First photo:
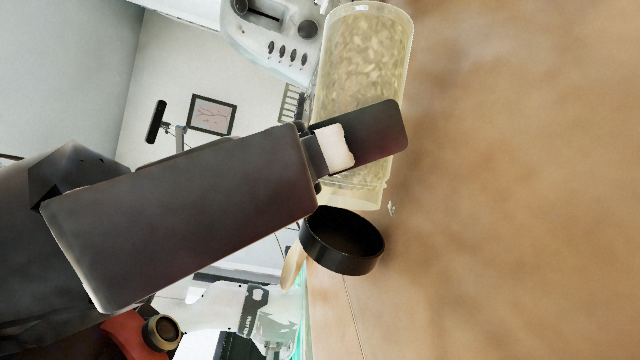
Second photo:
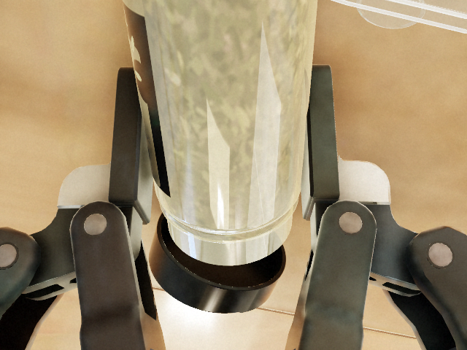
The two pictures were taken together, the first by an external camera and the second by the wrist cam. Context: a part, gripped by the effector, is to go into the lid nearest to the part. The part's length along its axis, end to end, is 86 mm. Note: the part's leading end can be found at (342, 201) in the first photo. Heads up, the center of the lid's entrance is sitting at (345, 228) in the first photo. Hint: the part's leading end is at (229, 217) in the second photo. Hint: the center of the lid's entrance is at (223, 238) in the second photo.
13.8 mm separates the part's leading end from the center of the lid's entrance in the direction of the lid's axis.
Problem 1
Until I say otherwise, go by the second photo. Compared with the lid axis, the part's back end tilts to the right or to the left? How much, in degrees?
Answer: 17° left
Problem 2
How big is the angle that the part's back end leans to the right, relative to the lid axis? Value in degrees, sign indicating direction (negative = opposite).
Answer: -17
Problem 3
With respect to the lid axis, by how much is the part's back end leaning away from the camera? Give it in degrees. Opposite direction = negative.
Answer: -12
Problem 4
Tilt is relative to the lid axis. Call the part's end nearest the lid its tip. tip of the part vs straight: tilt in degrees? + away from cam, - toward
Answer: +12°
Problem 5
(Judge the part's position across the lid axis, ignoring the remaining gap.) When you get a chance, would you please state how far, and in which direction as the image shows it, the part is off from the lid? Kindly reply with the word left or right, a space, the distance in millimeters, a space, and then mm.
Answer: left 0.6 mm
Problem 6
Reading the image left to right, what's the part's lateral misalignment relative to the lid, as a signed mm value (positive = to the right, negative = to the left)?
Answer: -0.6 mm
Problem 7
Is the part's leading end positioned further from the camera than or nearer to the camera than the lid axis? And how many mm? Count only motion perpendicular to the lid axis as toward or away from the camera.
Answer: 6.7 mm nearer
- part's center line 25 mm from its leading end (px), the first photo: (349, 152)
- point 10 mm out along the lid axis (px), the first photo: (351, 212)
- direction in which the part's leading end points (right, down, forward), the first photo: [-0.14, 0.99, 0.09]
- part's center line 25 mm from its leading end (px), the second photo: (227, 152)
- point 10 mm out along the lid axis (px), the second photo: (232, 215)
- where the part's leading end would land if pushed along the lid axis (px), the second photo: (216, 250)
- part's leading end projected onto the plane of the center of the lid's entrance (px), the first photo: (333, 223)
